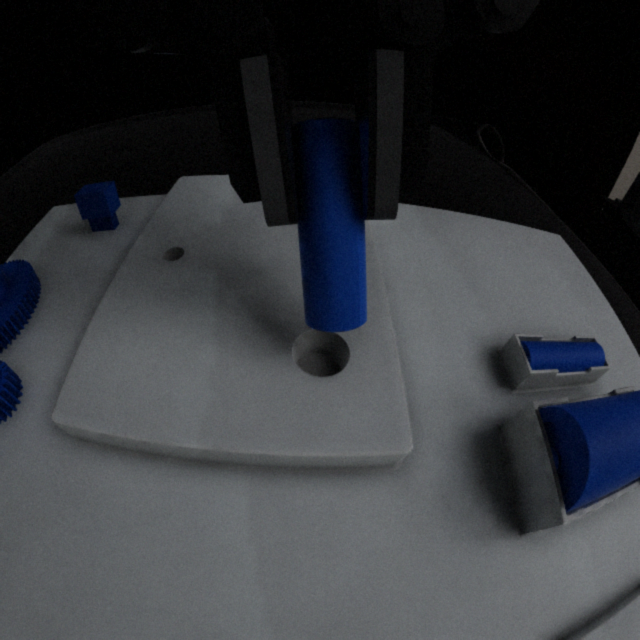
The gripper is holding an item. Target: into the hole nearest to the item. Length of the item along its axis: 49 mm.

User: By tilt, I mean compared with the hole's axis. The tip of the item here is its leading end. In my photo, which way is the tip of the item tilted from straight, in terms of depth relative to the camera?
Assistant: Toward the camera

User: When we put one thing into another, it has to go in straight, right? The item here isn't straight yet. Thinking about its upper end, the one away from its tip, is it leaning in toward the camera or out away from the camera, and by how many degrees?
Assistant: Out away from the camera, 28 degrees.

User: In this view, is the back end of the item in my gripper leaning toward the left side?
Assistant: Yes

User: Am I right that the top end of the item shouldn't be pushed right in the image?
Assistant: No

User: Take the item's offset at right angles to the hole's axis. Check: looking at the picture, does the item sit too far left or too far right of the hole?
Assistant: Too far right

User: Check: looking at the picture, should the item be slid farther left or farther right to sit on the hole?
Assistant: Farther left
